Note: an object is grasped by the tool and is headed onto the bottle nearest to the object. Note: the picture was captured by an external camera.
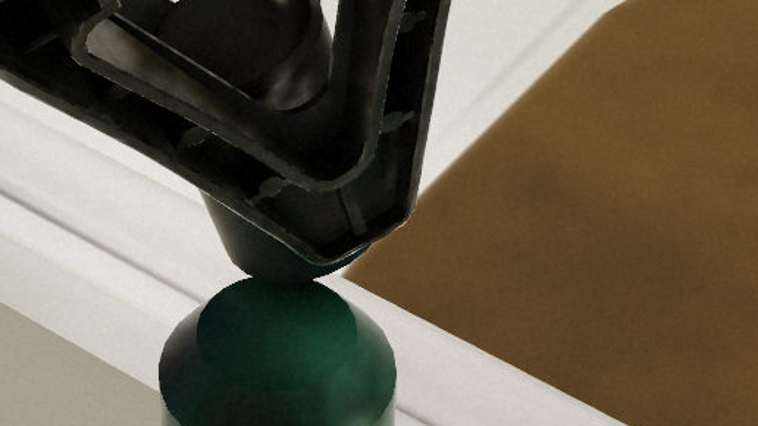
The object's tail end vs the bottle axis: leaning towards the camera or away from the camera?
Towards

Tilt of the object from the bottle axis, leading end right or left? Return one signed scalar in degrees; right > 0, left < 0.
16

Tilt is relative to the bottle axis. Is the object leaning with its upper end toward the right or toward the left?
Its upper end is leaning toward the left.

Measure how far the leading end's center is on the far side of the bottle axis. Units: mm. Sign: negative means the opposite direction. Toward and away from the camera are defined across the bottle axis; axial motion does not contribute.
15.4
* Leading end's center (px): (305, 217)
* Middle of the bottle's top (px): (276, 331)
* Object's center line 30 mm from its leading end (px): (233, 39)
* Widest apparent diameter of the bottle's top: 171 px
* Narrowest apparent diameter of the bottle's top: 125 px
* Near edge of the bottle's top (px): (276, 396)
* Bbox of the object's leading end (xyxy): [222, 154, 389, 283]
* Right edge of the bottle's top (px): (363, 331)
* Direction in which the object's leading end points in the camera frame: [0.29, 0.66, 0.69]
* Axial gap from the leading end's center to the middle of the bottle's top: 3.7 mm
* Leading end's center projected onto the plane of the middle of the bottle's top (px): (305, 238)
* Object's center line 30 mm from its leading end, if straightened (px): (305, 25)
